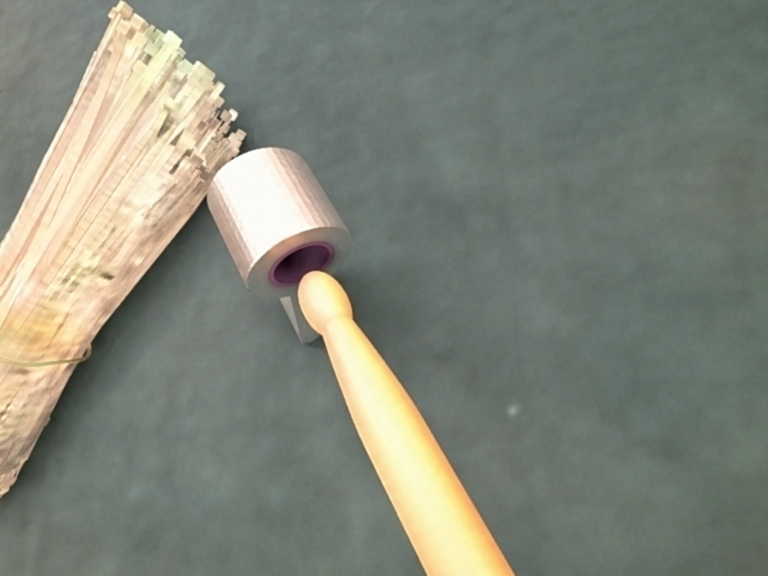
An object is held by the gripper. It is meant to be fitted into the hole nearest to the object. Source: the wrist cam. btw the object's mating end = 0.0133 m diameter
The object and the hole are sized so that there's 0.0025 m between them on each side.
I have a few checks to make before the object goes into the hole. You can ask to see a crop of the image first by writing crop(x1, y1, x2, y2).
crop(240, 180, 450, 390)
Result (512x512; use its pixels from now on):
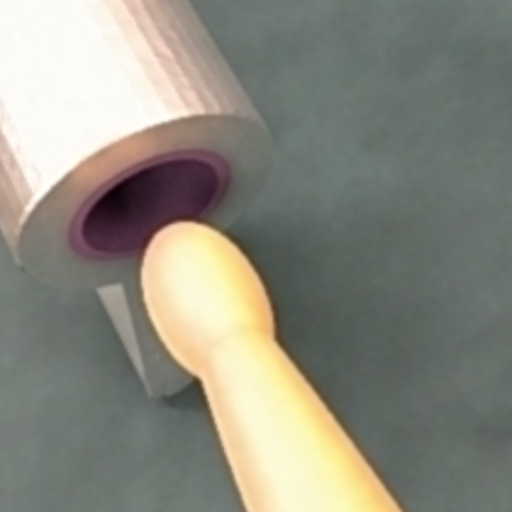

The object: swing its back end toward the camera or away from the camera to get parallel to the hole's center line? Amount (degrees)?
Away, 9°
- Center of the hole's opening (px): (152, 207)
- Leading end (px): (170, 233)
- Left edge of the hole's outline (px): (85, 242)
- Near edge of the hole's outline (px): (133, 173)
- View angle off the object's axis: 54°
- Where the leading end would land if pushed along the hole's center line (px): (155, 206)
